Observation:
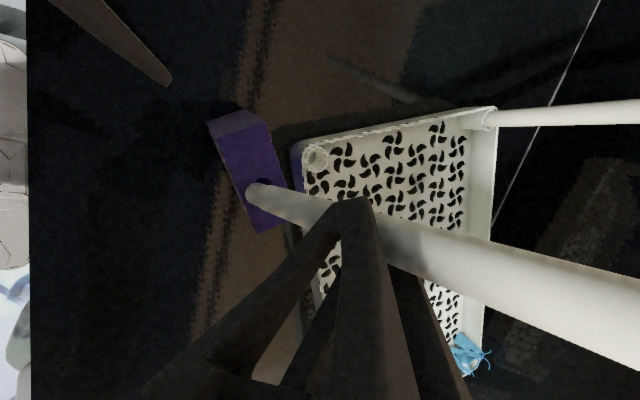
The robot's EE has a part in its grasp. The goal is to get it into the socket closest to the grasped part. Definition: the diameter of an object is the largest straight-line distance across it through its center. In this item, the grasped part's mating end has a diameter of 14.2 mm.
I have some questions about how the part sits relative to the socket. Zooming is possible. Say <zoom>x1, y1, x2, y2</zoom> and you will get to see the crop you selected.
<zoom>190, 160, 290, 260</zoom>
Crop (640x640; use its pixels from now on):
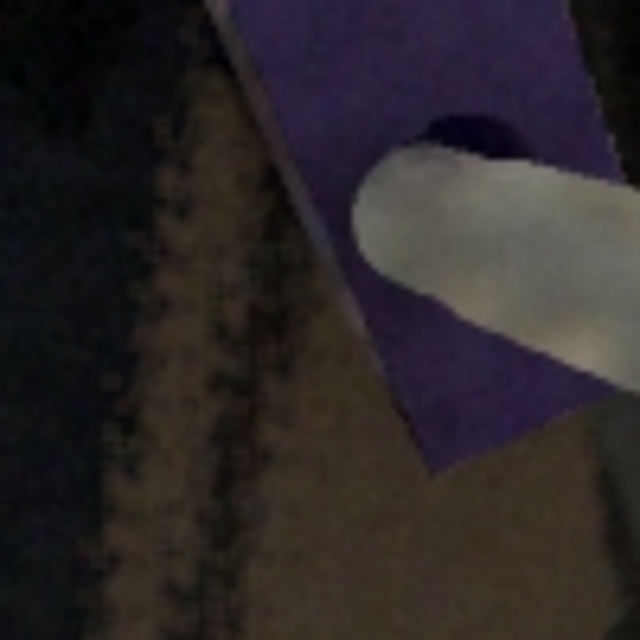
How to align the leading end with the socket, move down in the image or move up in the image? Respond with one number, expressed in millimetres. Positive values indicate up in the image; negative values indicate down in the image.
-4
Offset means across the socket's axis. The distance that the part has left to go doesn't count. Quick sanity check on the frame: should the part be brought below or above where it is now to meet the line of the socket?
Below
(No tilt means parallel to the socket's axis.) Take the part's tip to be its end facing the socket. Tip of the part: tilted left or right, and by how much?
Left by 12°
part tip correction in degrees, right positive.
12
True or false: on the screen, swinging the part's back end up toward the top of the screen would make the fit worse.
True
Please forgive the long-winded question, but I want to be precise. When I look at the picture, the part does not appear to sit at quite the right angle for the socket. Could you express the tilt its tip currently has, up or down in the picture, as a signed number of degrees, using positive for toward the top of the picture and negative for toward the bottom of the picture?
-10°
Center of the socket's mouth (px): (463, 188)
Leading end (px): (416, 213)
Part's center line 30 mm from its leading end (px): (581, 269)
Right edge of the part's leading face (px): (479, 199)
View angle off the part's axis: 26°
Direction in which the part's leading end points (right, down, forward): [-0.60, -0.16, 0.78]
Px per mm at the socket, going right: 10.2
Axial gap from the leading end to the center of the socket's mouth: 12 mm
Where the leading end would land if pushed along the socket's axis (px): (385, 167)
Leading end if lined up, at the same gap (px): (498, 234)
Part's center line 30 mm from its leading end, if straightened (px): (509, 353)
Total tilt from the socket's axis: 16°
